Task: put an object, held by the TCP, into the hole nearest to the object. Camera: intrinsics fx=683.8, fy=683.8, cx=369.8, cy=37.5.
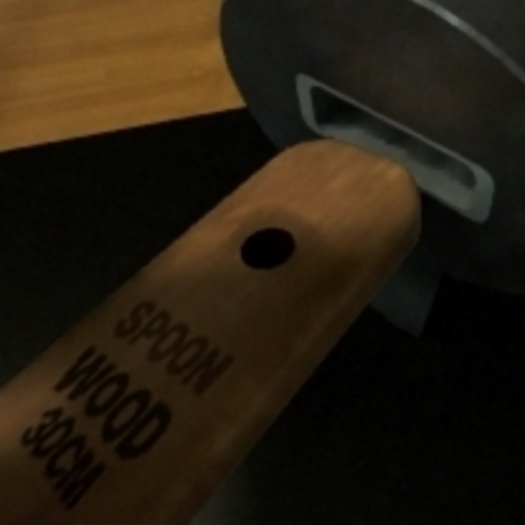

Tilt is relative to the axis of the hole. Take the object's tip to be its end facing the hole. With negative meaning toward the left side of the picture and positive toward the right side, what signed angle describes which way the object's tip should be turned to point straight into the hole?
-6°
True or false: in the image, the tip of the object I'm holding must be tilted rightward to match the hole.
False
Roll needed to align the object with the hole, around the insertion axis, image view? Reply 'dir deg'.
cw 12
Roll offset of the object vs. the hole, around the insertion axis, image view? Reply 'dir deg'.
ccw 12
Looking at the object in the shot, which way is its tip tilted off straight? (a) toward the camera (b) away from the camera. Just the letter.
b
